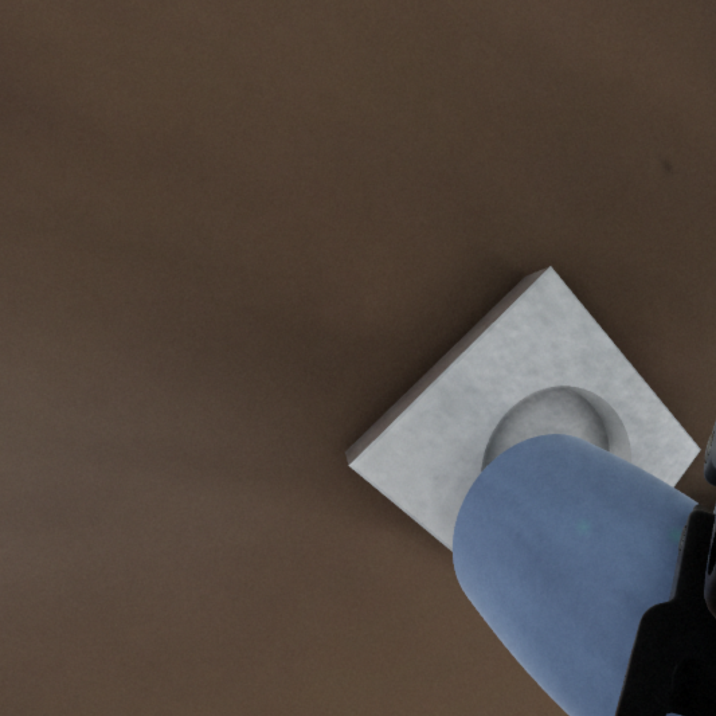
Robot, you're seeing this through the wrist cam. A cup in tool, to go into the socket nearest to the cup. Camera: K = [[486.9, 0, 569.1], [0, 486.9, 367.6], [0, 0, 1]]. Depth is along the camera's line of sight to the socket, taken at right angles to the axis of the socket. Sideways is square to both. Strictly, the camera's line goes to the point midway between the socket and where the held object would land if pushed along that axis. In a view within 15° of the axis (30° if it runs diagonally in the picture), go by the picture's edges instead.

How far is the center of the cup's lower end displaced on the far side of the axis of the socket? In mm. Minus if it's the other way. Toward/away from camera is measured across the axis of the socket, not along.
-10.8

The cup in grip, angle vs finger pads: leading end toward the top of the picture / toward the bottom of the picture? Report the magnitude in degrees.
3° down

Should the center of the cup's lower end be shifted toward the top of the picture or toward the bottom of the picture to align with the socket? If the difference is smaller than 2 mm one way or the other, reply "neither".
up

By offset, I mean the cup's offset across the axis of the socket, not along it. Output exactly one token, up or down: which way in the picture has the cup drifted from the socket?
down

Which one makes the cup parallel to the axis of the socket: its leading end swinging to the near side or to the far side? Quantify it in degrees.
5° to the far side

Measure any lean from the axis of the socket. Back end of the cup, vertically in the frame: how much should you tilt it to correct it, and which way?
2°, up

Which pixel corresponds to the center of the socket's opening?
(562, 469)

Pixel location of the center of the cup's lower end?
(545, 527)

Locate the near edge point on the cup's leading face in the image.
(469, 487)

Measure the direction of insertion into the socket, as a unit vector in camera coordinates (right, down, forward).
[-0.46, -0.01, 0.89]

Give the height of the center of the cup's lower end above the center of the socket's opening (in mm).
30.2

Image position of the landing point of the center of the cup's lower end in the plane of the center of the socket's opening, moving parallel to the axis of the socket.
(518, 507)
